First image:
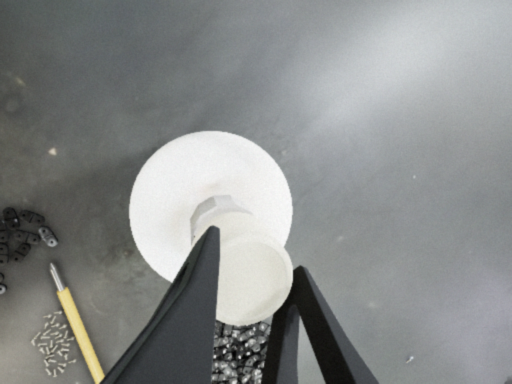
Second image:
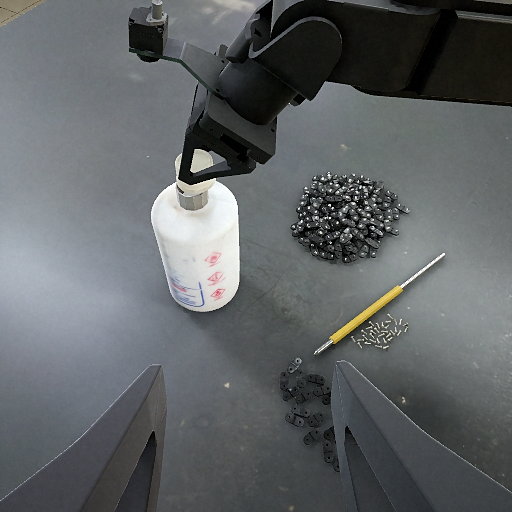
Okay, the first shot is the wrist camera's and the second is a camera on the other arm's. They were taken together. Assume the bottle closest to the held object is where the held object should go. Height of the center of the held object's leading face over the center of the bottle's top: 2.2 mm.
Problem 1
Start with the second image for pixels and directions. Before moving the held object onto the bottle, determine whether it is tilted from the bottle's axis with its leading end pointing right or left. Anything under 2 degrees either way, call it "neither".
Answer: neither
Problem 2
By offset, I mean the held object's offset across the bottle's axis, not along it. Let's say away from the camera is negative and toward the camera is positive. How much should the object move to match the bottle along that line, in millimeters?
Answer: +5 mm
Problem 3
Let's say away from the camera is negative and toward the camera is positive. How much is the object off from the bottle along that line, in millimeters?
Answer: -5 mm
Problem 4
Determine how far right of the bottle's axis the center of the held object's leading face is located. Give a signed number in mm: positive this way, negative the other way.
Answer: 6
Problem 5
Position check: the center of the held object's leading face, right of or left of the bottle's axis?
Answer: right
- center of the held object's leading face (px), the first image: (234, 255)
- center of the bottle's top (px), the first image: (226, 239)
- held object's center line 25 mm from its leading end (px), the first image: (247, 281)
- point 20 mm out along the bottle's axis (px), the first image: (234, 257)
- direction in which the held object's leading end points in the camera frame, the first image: [-0.25, -0.18, 0.95]
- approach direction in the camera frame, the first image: [-0.23, -0.20, 0.95]
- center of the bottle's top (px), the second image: (191, 185)
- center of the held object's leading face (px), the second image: (196, 179)
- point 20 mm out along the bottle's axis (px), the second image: (189, 171)
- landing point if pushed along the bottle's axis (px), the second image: (196, 181)
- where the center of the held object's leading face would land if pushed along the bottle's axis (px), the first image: (234, 253)
